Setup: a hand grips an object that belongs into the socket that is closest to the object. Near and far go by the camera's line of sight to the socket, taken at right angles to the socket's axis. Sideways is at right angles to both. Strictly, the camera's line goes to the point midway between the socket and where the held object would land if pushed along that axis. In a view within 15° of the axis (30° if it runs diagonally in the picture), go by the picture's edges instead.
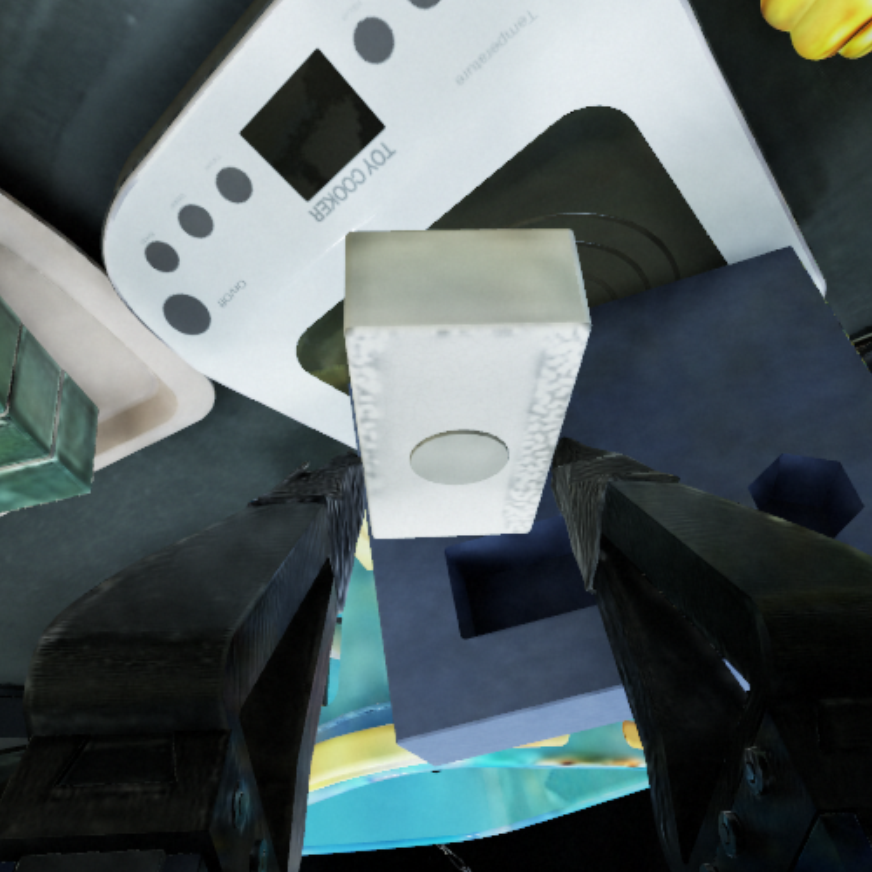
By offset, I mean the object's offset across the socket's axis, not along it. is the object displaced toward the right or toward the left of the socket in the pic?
toward the left
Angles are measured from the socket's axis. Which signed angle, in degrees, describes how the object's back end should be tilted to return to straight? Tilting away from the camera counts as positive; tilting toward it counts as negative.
+6°
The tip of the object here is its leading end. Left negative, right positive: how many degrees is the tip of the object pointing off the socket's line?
-15°
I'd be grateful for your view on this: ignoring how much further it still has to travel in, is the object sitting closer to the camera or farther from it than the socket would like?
farther
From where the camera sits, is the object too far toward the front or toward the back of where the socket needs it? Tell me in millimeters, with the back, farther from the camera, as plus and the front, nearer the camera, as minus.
+15 mm
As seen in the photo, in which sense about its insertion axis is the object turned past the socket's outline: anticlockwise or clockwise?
clockwise
